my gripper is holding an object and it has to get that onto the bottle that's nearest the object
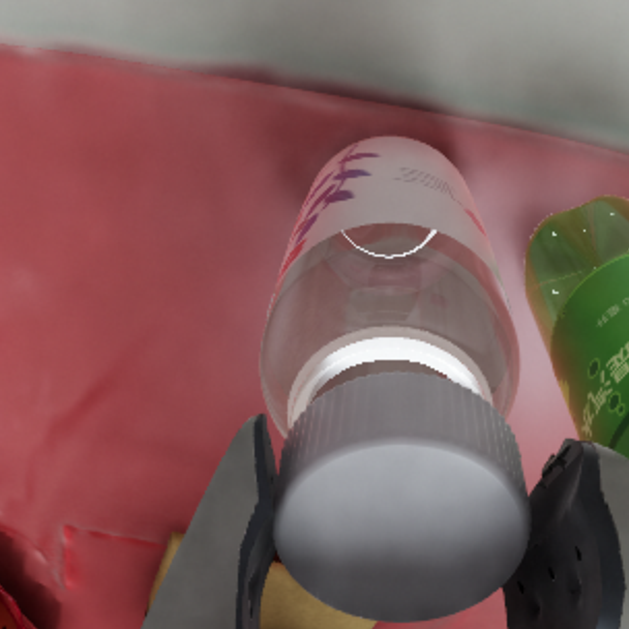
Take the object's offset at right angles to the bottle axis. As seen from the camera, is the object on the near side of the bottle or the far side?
near

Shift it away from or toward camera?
Away

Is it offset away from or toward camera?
Toward

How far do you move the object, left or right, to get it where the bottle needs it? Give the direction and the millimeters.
2 mm left

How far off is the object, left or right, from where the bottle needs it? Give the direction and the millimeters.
2 mm right
